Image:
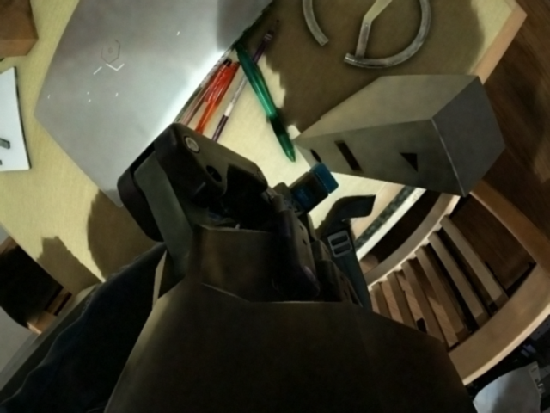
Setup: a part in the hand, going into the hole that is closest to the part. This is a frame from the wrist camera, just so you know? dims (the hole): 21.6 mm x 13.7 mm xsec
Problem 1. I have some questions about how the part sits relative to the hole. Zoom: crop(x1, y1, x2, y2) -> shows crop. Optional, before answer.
crop(250, 100, 370, 220)
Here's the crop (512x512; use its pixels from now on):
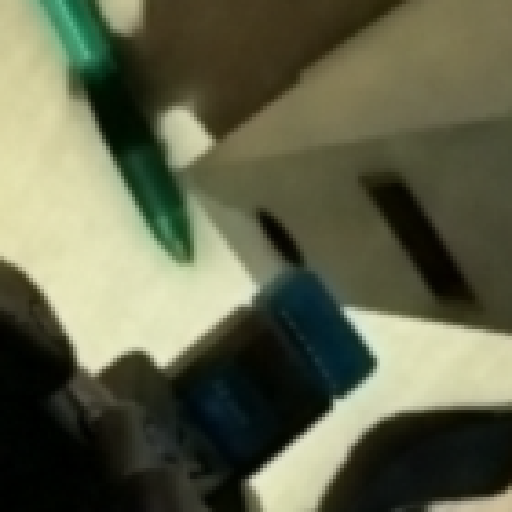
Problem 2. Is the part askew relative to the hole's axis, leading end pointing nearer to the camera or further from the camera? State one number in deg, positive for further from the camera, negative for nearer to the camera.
0
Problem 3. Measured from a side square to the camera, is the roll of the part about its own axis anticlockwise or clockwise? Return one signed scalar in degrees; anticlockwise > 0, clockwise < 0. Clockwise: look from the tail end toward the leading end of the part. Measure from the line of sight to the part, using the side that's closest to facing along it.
-16
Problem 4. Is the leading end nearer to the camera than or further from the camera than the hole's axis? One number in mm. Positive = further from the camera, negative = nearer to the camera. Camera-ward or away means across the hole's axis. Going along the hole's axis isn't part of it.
-0.1
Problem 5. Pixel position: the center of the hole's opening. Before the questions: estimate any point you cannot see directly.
(420, 242)
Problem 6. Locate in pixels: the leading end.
(336, 314)
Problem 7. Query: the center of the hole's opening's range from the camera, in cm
18.1 cm
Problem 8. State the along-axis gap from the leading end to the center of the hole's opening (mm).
17.7 mm
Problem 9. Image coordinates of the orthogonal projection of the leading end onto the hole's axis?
(334, 311)
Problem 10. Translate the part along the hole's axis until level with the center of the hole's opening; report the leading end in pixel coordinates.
(423, 245)
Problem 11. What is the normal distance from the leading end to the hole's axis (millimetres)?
0.5 mm
